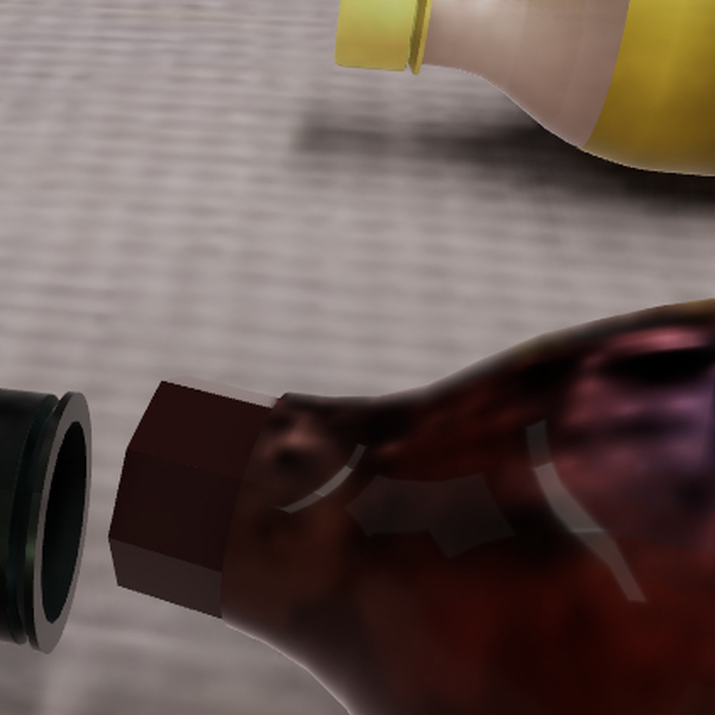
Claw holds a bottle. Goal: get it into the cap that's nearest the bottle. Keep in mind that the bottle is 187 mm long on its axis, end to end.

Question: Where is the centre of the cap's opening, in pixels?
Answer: (65, 521)

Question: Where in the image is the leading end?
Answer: (152, 478)

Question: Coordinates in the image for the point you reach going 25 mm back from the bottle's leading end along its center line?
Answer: (385, 542)

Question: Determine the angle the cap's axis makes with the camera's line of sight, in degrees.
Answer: 79.4

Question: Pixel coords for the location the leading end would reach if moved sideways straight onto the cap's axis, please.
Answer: (153, 532)

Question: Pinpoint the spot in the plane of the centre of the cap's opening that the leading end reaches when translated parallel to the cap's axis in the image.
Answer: (60, 467)

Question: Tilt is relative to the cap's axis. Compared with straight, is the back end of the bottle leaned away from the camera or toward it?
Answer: Toward the camera

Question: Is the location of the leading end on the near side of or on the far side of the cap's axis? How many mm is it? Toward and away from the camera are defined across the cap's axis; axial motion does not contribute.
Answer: 7 mm to the near side

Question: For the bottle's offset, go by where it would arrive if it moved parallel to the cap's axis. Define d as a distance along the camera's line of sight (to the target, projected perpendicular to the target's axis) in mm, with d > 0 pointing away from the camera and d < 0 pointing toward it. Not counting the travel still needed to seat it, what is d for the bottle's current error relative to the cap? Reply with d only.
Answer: -7

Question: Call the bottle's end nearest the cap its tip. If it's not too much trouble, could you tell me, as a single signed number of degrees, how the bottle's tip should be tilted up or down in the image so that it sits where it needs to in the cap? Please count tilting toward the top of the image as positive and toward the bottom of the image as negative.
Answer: -8.5°

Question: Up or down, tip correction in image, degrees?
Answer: Down 8.5°
